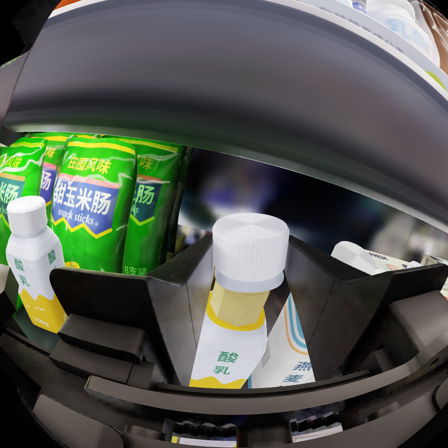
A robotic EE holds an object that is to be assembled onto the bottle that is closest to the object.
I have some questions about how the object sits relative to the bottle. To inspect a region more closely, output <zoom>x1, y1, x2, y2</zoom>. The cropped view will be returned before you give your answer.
<zoom>200, 190, 320, 310</zoom>
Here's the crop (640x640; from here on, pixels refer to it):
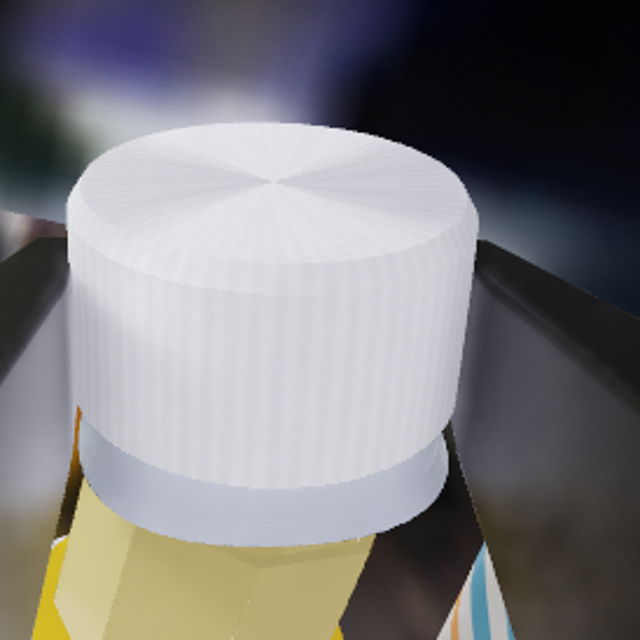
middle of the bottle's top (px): [247, 466]
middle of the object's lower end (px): [262, 431]
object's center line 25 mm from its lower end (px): [273, 196]
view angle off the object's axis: 57 degrees
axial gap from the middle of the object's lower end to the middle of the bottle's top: 4.3 mm
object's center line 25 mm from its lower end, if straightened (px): [334, 204]
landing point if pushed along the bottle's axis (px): [250, 466]
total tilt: 13 degrees
